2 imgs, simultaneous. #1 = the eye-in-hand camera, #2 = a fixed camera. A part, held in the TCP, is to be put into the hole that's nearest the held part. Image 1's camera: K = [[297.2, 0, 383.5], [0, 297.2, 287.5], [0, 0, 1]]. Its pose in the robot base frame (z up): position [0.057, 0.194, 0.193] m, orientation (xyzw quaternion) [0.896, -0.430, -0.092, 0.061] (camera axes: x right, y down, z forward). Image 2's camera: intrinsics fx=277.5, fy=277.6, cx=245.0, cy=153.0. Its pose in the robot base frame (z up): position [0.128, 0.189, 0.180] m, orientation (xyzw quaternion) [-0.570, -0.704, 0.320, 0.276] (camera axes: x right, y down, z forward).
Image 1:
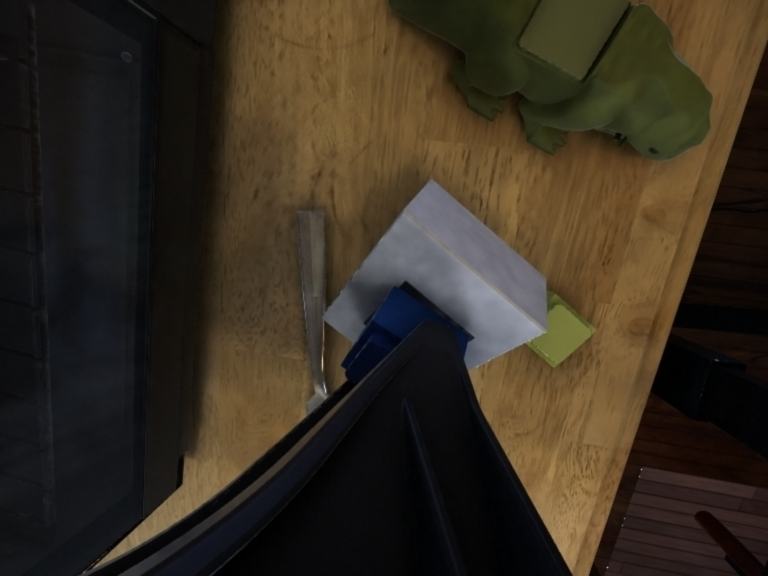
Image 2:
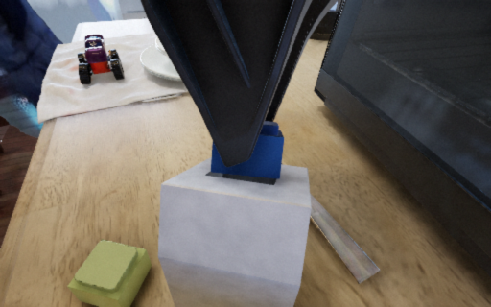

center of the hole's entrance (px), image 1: x=414, y=329
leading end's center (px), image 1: x=410, y=333
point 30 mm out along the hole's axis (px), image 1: x=385, y=392
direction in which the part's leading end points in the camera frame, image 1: [0.37, -0.56, 0.74]
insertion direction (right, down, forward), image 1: [0.38, -0.56, 0.74]
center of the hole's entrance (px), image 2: x=245, y=172
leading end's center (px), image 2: x=247, y=167
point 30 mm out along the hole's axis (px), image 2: x=251, y=113
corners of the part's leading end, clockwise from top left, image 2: x=221, y=158, x=277, y=164, x=279, y=179, x=210, y=172
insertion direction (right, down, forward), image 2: [-0.09, 0.98, 0.18]
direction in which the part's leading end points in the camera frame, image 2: [-0.08, 0.98, 0.18]
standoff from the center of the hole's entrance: 2.3 mm
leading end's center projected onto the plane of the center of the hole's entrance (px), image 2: x=246, y=172
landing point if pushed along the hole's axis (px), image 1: x=412, y=329

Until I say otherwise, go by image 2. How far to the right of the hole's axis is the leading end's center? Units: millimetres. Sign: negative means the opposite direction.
0.6

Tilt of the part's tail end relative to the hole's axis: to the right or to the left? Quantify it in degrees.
0 deg

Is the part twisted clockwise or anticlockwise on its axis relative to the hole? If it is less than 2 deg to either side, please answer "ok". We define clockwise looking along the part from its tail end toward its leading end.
anticlockwise
